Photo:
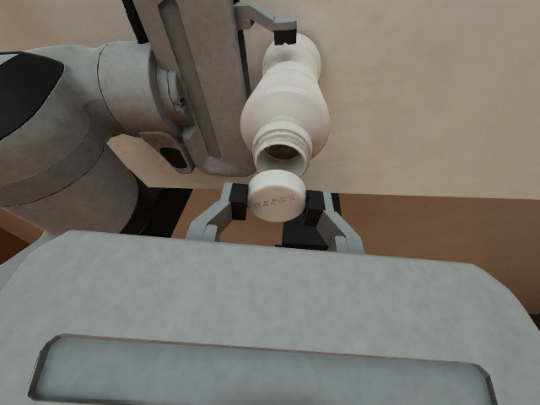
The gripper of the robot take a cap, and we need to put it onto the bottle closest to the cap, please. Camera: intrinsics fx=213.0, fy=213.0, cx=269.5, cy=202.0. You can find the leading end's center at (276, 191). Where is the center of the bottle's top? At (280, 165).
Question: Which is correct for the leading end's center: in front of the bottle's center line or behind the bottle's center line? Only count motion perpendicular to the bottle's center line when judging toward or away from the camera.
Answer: behind
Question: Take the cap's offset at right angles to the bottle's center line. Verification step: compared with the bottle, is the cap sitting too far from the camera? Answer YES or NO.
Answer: YES
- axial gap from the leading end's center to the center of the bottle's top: 6 mm
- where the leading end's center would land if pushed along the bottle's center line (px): (277, 185)
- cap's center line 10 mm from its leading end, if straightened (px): (275, 202)
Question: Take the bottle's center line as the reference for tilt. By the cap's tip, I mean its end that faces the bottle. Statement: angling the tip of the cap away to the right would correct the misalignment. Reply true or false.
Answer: true
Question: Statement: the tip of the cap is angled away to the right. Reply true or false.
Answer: false
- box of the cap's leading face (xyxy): [248, 169, 305, 209]
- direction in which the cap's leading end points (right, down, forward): [0.05, -0.75, 0.66]
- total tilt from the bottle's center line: 3°
